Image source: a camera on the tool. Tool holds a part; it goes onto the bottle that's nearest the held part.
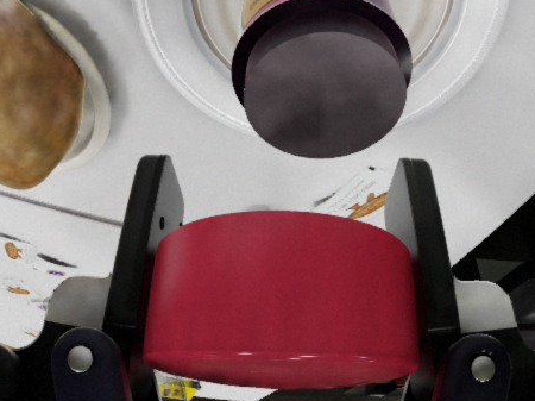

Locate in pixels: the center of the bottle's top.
[326, 103]
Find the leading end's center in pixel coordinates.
[283, 269]
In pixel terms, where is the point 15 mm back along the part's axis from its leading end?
[281, 343]
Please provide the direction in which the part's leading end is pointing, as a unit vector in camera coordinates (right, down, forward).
[0.01, -0.80, 0.60]
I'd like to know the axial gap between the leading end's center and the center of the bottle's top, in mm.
43.6
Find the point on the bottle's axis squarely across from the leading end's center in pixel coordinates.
[342, 254]
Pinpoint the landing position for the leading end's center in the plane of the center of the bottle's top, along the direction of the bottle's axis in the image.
[282, 118]
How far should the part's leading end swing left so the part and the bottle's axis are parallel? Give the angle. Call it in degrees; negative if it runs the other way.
2
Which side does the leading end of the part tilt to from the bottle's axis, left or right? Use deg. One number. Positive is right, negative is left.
2
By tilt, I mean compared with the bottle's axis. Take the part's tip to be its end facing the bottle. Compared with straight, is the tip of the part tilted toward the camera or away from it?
The tip is tilted 7° toward the camera.
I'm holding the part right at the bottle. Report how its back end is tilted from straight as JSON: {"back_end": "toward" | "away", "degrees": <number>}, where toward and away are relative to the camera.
{"back_end": "away", "degrees": 7}
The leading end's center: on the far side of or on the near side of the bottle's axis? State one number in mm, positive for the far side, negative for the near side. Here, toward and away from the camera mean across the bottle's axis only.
4.5
